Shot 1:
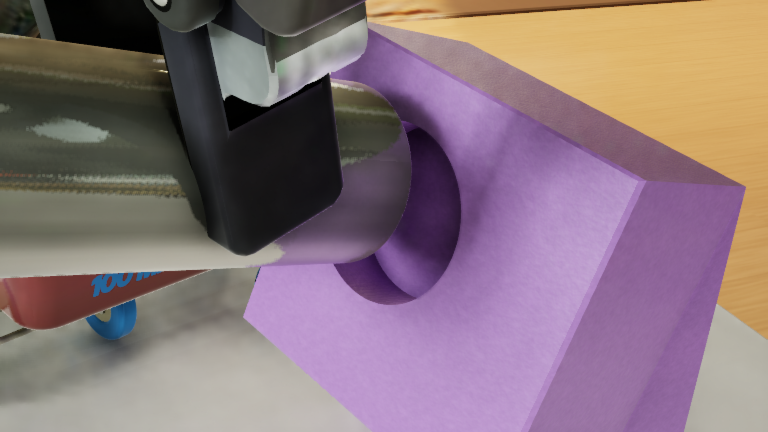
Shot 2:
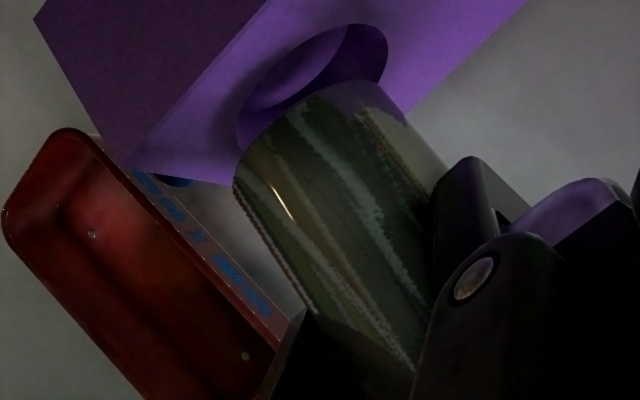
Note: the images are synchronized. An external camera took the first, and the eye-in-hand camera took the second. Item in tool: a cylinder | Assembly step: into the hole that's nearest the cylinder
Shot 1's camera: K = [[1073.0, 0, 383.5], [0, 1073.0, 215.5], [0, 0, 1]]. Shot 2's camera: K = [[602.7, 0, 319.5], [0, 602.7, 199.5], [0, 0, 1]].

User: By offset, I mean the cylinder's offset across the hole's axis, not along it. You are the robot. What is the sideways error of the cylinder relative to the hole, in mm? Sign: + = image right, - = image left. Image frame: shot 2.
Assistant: -6.2 mm
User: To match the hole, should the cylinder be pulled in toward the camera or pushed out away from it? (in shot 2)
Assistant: Pushed out
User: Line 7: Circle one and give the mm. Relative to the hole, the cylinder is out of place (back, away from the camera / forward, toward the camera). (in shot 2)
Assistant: Forward, toward the camera, 3.9 mm
